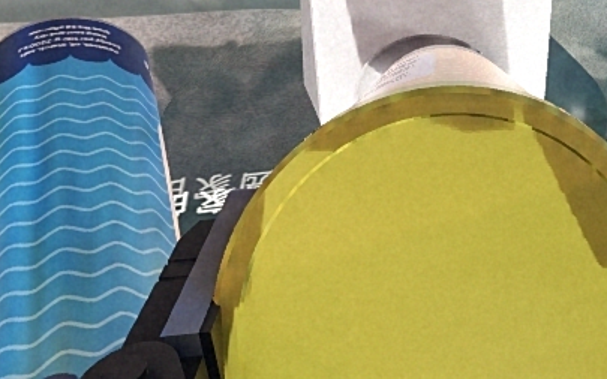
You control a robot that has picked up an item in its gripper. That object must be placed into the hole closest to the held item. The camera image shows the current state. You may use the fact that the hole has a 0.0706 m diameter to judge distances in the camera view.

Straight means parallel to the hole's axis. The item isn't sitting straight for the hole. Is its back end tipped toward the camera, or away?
Toward
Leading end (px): (443, 118)
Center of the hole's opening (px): (428, 101)
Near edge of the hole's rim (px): (426, 34)
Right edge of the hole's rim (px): (502, 98)
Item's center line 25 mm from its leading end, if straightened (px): (444, 151)
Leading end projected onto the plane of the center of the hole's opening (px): (443, 100)
